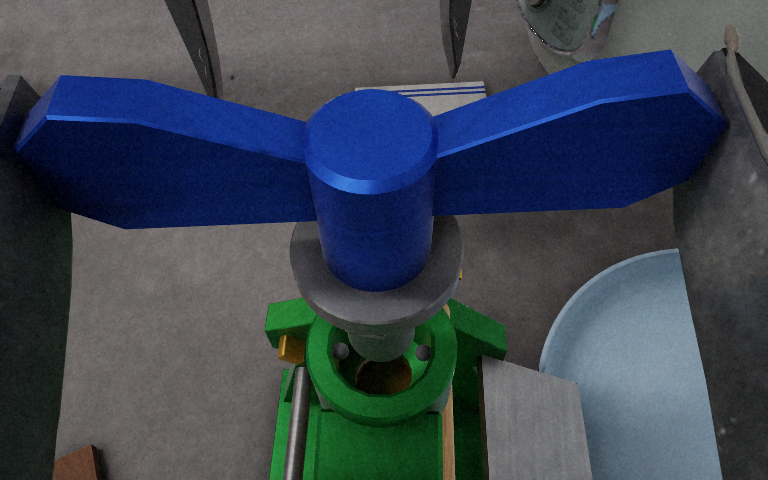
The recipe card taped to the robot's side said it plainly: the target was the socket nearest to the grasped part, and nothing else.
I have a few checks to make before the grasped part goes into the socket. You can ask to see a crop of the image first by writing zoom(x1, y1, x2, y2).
zoom(240, 120, 580, 460)
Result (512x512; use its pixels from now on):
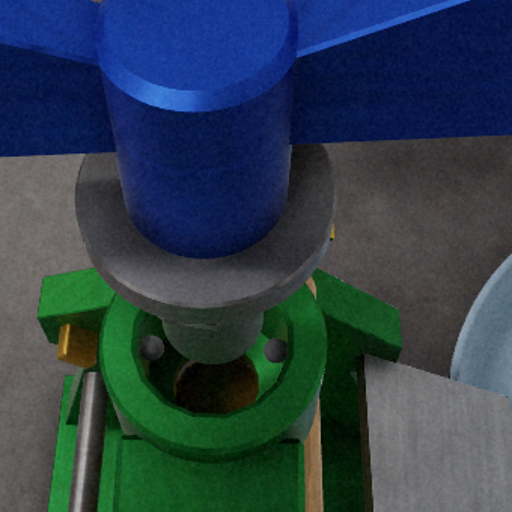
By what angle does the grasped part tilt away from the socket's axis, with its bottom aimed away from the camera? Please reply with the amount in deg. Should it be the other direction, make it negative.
0
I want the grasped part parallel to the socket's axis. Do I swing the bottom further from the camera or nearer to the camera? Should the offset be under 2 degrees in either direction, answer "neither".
neither
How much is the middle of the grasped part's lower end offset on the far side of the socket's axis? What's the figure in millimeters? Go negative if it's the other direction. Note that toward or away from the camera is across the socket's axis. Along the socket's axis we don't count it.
-2.0
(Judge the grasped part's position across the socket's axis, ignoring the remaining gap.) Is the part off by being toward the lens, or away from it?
Toward the lens, 2.0 mm.
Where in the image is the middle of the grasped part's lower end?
x=213, y=321
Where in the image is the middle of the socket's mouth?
x=212, y=337
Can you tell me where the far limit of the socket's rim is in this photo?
x=207, y=268
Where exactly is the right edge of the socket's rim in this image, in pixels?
x=289, y=332
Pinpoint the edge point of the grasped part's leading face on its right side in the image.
x=262, y=318
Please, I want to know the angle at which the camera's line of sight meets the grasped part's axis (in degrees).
24 degrees
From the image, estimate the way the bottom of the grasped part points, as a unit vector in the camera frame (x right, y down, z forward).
[0.02, 0.54, 0.84]
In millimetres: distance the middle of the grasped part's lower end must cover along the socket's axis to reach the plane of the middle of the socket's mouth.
9.7 mm
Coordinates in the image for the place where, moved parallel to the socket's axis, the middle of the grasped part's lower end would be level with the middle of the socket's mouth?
x=214, y=351
